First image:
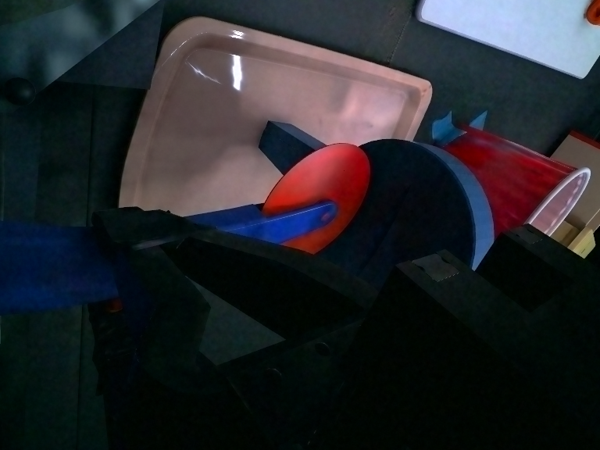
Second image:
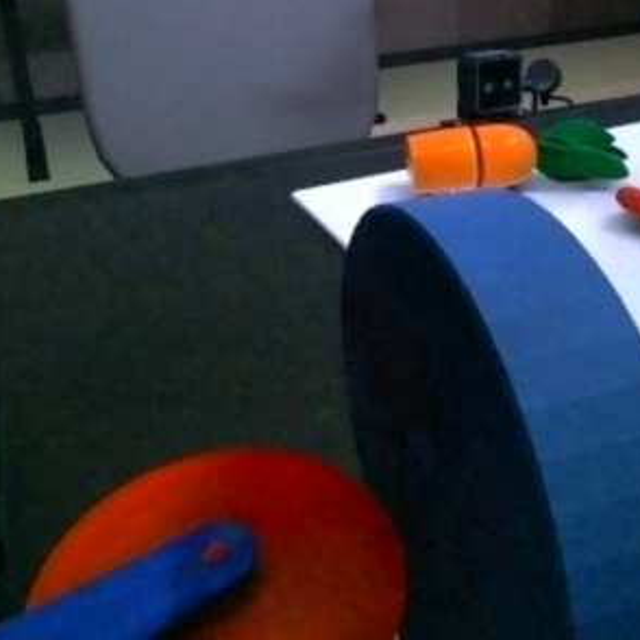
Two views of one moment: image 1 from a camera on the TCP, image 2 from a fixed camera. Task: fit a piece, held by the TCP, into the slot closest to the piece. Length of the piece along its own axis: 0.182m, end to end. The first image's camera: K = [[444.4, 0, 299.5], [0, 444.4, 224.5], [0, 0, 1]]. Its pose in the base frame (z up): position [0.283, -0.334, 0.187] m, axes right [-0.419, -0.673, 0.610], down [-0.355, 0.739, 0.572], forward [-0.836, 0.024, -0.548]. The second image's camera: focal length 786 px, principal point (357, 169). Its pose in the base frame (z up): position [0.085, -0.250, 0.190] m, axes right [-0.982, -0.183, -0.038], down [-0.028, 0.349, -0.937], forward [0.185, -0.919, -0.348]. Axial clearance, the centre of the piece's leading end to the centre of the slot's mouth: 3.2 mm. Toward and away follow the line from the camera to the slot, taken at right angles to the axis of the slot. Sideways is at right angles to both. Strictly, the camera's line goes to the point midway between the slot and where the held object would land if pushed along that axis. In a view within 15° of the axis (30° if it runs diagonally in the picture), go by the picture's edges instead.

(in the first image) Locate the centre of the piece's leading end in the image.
(362, 199)
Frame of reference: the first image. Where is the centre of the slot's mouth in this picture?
(381, 234)
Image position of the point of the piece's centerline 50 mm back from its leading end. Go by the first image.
(278, 212)
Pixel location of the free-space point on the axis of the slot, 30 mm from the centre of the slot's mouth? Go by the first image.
(339, 239)
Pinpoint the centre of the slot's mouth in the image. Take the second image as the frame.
(420, 472)
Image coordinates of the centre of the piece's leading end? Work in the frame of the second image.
(384, 511)
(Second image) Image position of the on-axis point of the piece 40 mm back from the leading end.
(157, 606)
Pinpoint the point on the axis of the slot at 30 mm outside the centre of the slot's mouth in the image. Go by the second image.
(234, 523)
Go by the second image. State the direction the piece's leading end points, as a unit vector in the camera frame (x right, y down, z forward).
[0.90, -0.20, 0.39]
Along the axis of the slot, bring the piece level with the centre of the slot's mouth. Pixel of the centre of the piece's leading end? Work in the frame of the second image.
(401, 507)
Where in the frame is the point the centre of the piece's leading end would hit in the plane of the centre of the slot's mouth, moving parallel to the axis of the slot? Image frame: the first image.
(366, 199)
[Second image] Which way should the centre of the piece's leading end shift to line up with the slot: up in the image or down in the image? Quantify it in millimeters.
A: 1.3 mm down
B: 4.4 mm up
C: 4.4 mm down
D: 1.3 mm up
B
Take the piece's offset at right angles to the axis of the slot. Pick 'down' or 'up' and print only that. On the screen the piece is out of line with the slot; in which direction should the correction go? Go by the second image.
up
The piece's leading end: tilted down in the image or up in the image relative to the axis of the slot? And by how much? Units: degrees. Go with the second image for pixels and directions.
up, 6.0°
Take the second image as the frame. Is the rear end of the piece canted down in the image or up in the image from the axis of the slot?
down
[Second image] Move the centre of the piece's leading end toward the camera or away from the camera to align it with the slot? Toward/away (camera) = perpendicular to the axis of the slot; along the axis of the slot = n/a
toward
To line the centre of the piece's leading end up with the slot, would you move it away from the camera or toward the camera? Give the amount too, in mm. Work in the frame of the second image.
toward, 17.4 mm
